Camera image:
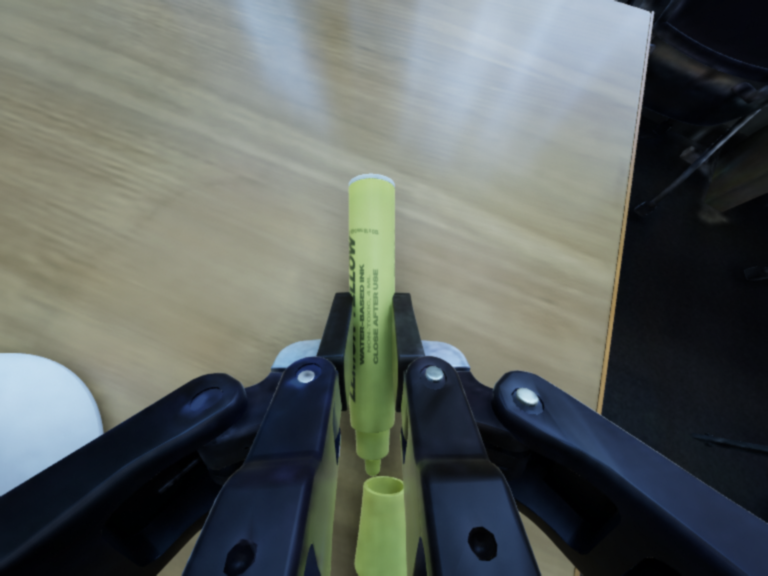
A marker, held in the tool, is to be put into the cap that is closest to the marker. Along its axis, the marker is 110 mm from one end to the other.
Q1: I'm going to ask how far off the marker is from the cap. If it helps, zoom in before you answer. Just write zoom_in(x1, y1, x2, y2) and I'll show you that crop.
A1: zoom_in(290, 370, 430, 510)
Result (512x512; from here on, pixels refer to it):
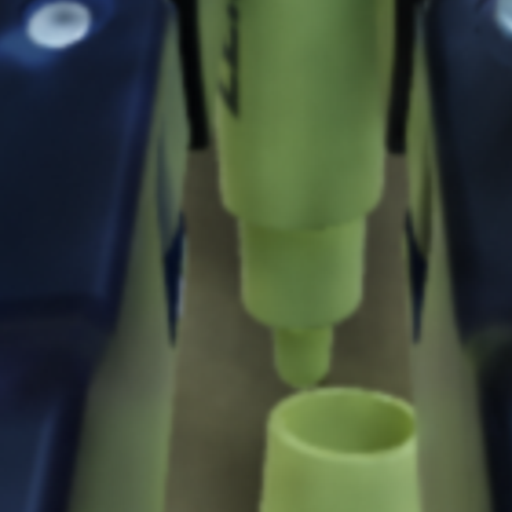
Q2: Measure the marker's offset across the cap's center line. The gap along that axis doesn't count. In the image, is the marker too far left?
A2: Yes
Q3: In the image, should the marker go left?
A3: No
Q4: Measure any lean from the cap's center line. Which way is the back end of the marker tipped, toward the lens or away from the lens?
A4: Toward the lens
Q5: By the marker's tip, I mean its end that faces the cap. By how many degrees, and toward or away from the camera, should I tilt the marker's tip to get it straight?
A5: 13 degrees, toward the camera.
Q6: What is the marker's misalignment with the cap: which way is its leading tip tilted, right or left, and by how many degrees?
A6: Right, 3 degrees
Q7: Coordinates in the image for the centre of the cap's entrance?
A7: (349, 421)
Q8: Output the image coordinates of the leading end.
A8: (302, 389)
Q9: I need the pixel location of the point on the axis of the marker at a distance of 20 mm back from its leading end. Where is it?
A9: (302, 183)
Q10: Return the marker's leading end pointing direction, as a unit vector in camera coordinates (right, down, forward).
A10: [0.01, 1.00, -0.07]
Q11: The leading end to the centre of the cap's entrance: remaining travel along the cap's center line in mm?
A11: 2.5 mm
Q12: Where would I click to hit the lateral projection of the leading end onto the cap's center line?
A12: (350, 392)
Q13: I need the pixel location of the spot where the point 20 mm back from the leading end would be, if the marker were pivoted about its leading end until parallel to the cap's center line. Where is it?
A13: (314, 169)
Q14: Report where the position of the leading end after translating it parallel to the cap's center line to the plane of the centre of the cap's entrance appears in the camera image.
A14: (301, 418)
